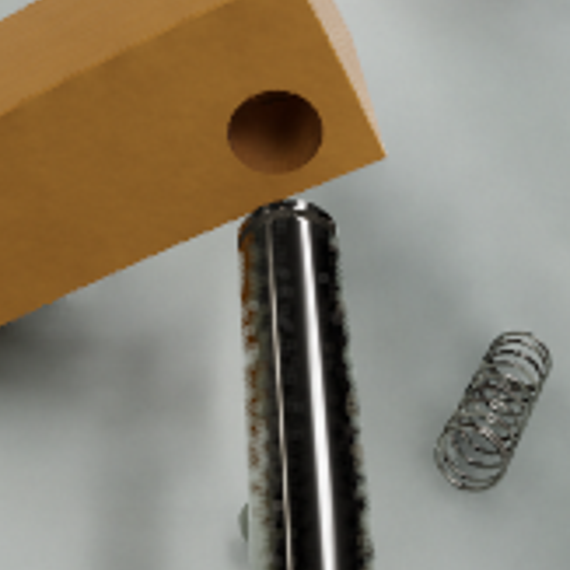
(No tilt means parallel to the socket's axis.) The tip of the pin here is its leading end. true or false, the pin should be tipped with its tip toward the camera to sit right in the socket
false

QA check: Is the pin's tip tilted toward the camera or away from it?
The tip is tilted 10° toward the camera.

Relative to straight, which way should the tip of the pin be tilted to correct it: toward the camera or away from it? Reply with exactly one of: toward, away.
away

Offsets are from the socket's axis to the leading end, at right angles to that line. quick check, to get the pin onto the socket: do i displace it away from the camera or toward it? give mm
away from the camera, 2 mm

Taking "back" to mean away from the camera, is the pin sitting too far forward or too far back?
too far forward

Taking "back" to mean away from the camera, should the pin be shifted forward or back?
back
